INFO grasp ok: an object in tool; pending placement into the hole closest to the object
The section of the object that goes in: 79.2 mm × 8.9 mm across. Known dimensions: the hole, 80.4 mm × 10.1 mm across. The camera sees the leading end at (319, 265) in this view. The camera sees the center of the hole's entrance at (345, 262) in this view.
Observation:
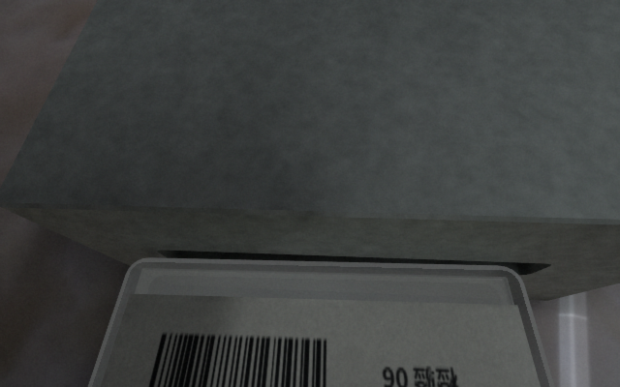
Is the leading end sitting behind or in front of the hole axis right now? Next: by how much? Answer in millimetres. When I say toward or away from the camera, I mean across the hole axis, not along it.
In front, 0.8 mm
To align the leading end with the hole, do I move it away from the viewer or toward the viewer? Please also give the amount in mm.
Away, 0.8 mm
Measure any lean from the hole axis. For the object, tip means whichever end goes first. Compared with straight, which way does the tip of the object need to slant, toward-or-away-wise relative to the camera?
Toward the camera
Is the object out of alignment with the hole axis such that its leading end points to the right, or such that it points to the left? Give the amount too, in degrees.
Left, 1°
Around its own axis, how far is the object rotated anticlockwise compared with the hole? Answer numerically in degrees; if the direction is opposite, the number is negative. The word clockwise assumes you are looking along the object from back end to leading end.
0
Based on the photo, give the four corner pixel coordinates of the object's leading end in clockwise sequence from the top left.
(135, 253), (516, 263), (497, 276), (154, 266)
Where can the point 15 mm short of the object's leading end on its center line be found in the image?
(317, 341)
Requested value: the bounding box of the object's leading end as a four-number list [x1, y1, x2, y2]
[135, 253, 516, 276]
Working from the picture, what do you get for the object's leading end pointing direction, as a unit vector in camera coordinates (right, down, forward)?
[0.04, -0.85, 0.52]
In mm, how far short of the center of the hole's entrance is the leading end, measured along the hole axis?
0.9 mm
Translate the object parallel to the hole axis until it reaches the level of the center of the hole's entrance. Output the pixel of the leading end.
(319, 261)
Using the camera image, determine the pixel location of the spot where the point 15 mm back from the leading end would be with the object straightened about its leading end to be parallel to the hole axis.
(316, 342)
